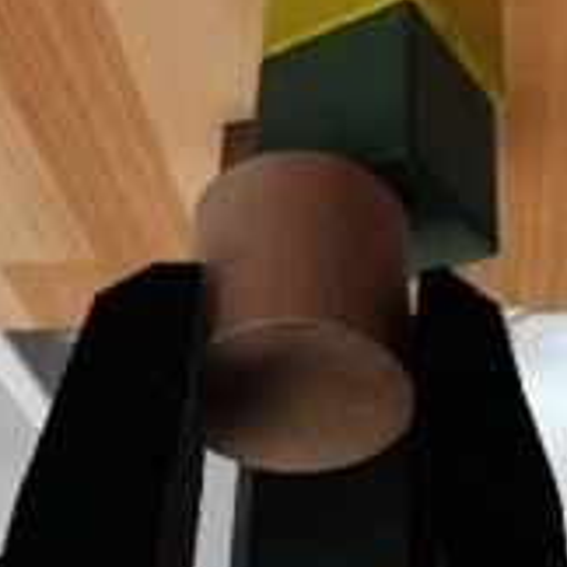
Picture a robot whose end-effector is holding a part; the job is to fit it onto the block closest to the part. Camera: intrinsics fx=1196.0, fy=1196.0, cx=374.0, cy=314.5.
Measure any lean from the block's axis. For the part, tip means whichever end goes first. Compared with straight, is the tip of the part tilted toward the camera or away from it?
The tip is tilted 12.1° away from the camera.

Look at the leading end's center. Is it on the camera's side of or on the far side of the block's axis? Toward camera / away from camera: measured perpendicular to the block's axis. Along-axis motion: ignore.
camera's side

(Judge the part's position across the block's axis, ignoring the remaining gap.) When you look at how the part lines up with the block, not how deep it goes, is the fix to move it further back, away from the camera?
Yes

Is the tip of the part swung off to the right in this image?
No.

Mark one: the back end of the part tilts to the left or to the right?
right

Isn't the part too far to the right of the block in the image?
No

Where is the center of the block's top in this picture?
(375, 237)

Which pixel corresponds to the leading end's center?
(299, 232)

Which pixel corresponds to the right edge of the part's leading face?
(407, 234)

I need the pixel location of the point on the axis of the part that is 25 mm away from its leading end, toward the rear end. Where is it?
(295, 379)

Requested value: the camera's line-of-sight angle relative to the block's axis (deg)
56.0°

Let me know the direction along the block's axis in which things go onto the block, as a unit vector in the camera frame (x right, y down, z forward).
[0.02, -0.86, 0.50]

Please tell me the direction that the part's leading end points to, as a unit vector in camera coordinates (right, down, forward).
[-0.02, -0.74, 0.67]

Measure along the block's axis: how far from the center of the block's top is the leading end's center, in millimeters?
4.7 mm

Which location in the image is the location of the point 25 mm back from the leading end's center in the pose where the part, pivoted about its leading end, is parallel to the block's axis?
(289, 402)

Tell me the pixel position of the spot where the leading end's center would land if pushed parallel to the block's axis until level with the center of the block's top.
(301, 203)
